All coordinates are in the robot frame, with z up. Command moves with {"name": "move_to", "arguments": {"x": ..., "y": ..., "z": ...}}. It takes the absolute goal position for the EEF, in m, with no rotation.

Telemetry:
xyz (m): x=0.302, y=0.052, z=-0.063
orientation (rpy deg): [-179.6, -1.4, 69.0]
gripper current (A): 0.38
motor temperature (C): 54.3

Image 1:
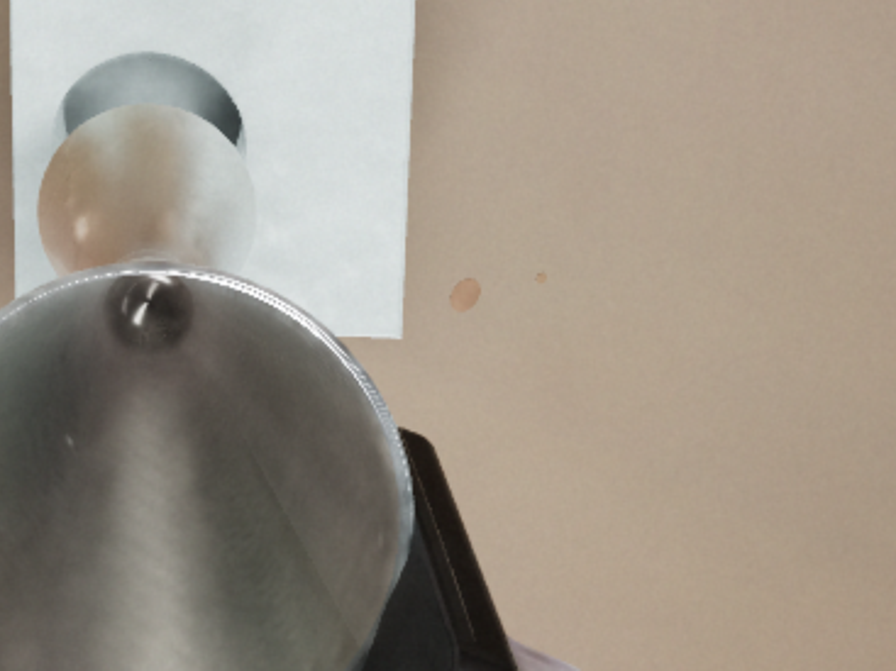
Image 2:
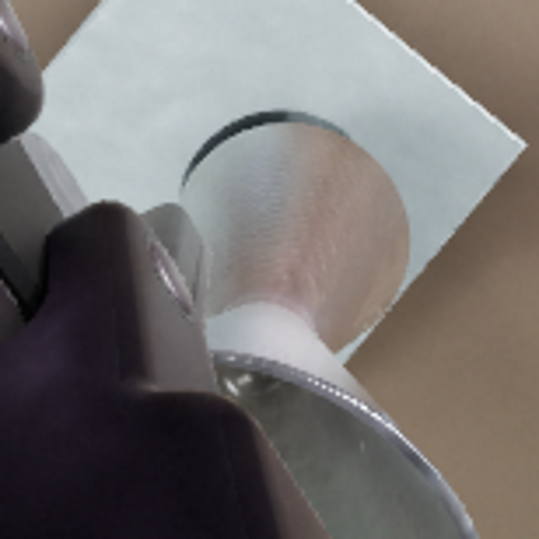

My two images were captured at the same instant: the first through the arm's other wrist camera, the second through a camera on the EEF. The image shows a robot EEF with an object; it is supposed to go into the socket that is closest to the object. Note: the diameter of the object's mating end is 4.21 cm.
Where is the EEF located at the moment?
x=0.302, y=0.052, z=-0.063
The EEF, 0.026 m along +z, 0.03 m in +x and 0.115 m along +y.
{"name": "move_to", "arguments": {"x": 0.332, "y": 0.167, "z": -0.037}}
